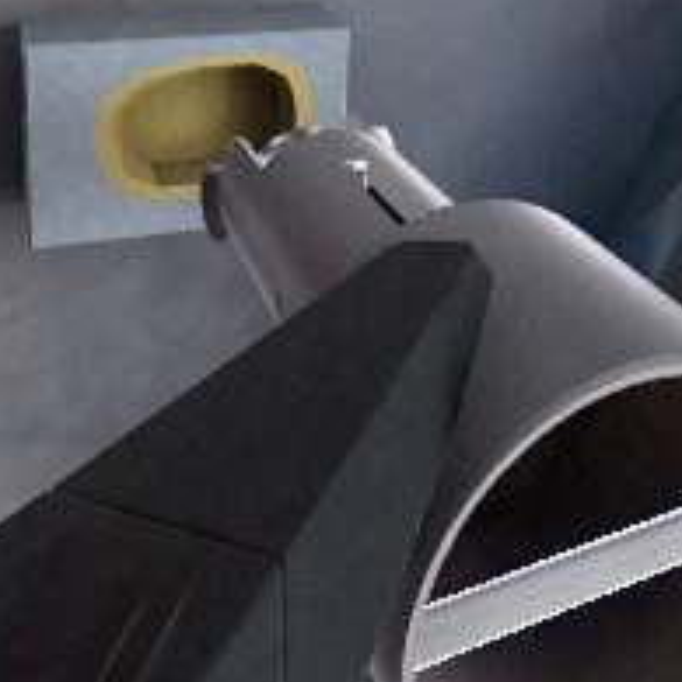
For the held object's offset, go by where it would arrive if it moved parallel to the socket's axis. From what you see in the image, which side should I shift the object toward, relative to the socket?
The left
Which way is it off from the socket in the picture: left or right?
Right
